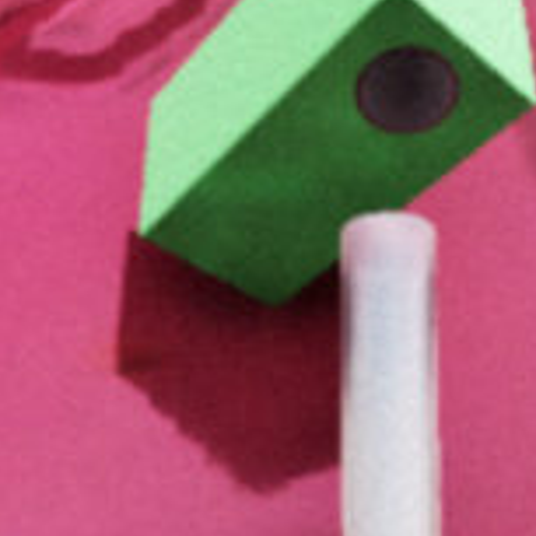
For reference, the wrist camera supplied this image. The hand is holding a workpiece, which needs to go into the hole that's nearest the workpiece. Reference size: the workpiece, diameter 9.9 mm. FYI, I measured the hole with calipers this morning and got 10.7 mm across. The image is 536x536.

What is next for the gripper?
Swing the workpiece's rear end 3° to the right and 21° toward the viewer, pivoting on its leading end. Shift the workpiece 3.1 mm to the right. Then push it straight in.
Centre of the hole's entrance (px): (407, 92)
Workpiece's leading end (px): (388, 231)
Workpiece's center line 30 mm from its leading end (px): (391, 509)
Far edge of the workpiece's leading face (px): (391, 249)
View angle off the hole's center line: 40°
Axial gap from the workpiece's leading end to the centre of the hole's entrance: 21.3 mm
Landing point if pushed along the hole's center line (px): (380, 93)
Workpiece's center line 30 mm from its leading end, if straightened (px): (402, 475)
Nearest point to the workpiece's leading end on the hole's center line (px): (417, 230)
